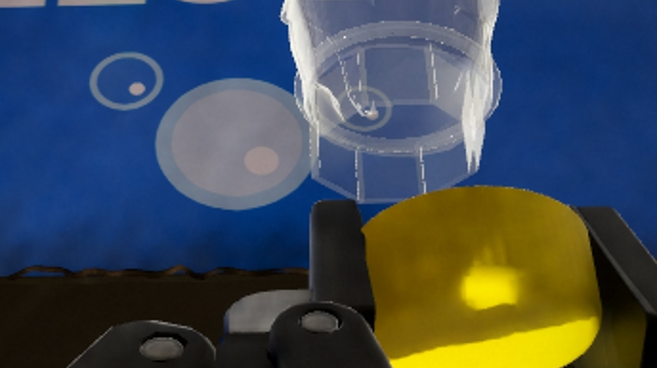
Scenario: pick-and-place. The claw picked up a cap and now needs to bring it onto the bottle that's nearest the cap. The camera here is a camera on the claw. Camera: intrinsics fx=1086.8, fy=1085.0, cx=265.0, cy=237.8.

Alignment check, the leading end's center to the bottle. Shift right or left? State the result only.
left

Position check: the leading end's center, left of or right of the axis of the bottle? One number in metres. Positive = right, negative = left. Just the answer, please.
0.0097

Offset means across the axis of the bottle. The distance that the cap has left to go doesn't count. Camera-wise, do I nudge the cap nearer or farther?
farther
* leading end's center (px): (468, 249)
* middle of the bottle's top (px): (395, 154)
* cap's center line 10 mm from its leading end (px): (474, 307)
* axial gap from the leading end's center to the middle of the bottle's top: 0.0227 m
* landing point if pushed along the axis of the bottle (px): (453, 130)
